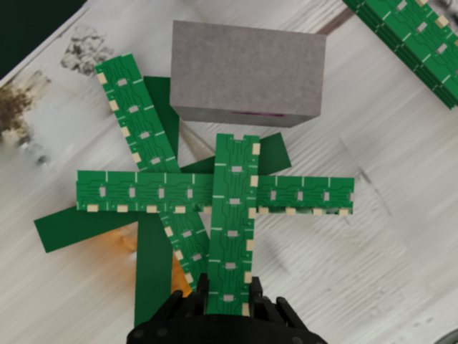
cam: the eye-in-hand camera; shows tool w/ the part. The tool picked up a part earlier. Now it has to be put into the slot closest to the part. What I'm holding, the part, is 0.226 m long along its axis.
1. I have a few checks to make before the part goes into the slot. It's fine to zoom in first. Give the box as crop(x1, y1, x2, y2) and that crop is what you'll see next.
crop(120, 30, 330, 240)
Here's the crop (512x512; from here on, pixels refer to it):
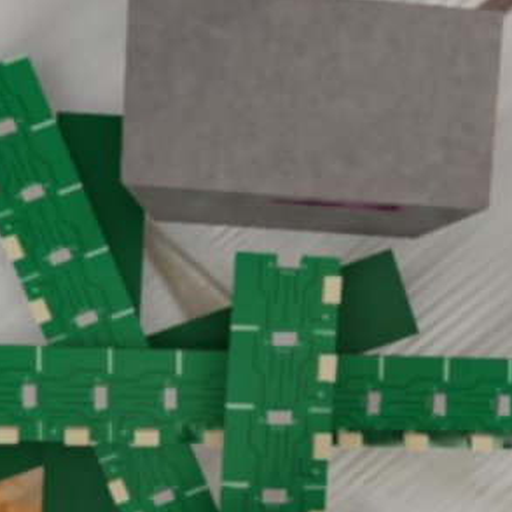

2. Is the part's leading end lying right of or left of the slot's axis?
Left

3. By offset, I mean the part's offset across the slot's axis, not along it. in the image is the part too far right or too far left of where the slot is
too far left

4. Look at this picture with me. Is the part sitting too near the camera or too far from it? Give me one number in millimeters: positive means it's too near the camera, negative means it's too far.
-15 mm

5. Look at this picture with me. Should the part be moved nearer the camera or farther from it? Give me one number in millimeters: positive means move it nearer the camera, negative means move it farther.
+15 mm

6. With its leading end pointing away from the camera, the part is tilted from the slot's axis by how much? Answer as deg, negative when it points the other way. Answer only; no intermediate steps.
3

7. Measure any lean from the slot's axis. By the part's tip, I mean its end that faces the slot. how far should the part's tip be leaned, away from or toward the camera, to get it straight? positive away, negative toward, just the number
-3°

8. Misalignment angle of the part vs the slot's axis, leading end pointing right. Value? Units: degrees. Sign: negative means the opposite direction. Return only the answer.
0

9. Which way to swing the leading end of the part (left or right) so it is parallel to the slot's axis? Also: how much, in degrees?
0 degrees
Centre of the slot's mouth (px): (336, 204)
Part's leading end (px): (288, 253)
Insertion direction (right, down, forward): [0.06, -1.00, -0.05]
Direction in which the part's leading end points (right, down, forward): [0.06, -1.00, 0.01]

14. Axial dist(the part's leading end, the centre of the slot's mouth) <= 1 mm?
No
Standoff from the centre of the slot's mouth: 12 mm
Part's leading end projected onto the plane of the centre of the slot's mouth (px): (290, 213)
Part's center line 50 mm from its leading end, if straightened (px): (278, 425)
